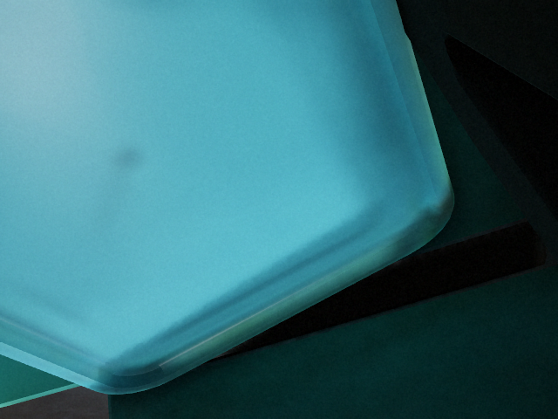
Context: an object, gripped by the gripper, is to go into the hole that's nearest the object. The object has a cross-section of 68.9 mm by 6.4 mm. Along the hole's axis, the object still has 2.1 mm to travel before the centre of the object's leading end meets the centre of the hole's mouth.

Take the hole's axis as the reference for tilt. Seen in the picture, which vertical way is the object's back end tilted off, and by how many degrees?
Up, 3°
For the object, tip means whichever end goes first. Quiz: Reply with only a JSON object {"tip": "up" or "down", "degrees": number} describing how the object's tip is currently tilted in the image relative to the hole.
{"tip": "down", "degrees": 3}
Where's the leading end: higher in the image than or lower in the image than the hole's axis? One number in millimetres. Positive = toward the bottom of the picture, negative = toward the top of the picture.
0
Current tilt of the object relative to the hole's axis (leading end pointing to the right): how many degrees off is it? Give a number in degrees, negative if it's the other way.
1
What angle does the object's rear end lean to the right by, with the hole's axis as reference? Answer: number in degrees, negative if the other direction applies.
-1
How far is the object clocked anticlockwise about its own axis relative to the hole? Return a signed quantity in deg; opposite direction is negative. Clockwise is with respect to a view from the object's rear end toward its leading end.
12
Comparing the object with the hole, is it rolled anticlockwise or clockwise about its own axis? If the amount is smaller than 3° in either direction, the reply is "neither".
Anticlockwise
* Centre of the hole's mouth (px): (341, 300)
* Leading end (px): (284, 305)
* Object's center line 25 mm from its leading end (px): (226, 249)
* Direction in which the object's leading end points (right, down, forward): [0.35, 0.45, 0.82]
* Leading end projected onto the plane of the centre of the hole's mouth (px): (288, 308)
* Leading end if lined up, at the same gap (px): (338, 297)
